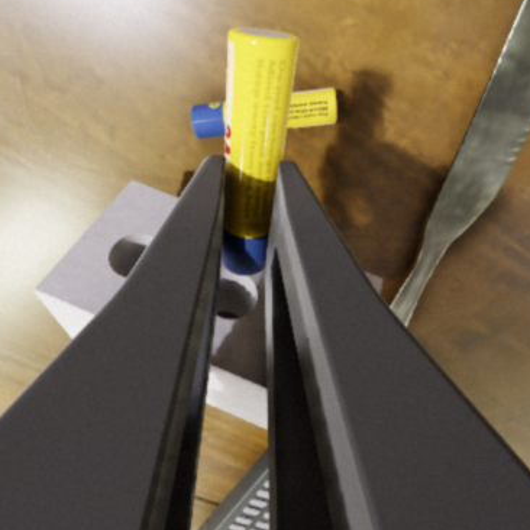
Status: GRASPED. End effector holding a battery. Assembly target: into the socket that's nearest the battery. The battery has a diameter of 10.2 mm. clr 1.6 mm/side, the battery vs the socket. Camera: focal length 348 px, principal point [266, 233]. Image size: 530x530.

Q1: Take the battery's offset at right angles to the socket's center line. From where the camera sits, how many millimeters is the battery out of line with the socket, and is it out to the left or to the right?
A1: 2 mm, to the right
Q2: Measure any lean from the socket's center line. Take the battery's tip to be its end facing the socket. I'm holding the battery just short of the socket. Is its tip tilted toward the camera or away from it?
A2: Toward the camera.
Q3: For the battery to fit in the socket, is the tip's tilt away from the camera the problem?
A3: No
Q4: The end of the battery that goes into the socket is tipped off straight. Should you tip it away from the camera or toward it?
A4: away
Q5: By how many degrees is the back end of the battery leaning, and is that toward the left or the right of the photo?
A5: 5.4°, toward the left.
